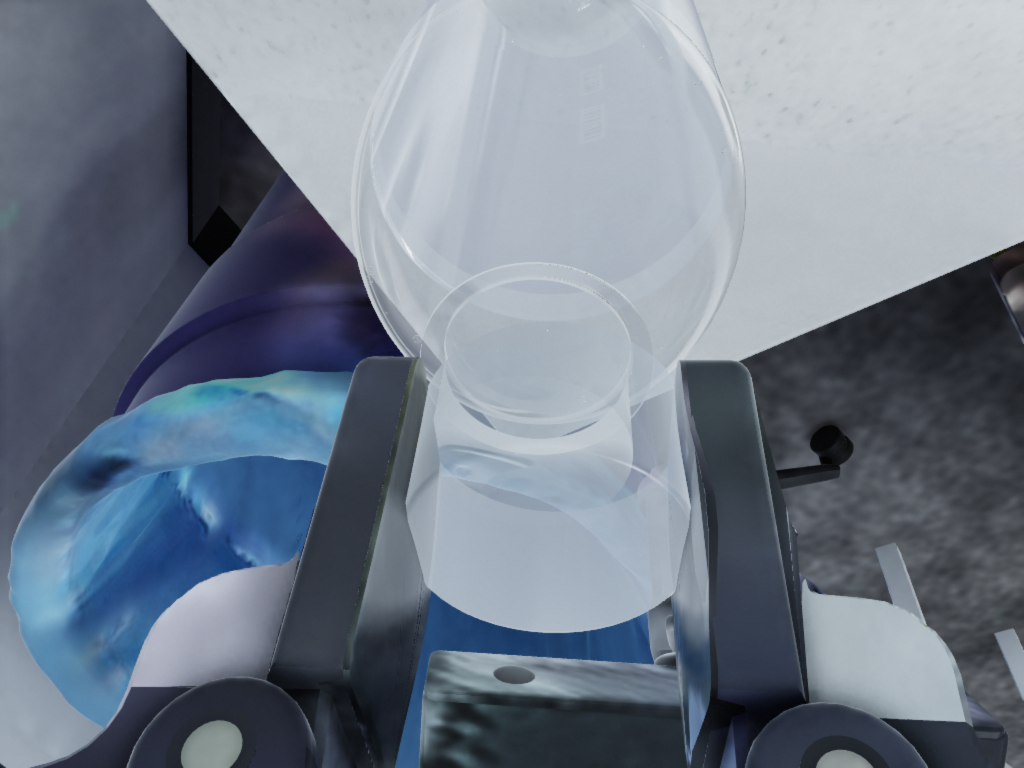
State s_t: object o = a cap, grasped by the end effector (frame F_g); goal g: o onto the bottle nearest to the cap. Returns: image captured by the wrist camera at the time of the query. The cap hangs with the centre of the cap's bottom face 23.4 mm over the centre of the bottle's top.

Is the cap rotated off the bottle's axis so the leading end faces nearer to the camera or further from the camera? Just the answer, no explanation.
nearer
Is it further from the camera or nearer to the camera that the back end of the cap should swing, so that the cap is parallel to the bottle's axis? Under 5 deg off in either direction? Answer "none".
none
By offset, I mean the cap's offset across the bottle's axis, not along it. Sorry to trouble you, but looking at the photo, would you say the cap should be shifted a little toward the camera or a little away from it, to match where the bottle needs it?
away
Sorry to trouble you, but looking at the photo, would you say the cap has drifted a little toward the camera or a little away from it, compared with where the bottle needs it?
toward
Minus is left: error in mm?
2.5 mm
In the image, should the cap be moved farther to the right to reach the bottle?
No
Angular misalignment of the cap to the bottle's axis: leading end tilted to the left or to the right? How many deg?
0 deg
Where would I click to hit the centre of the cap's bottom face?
(552, 425)
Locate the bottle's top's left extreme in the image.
(418, 364)
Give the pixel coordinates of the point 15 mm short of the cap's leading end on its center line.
(548, 529)
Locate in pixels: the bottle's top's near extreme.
(540, 269)
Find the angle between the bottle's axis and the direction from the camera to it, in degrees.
38 deg
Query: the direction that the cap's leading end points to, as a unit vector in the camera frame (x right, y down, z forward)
[0.06, -0.66, 0.75]
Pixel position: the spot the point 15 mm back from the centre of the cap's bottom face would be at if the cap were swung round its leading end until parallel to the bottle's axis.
(548, 524)
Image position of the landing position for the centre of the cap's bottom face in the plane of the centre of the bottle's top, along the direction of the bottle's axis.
(557, 310)
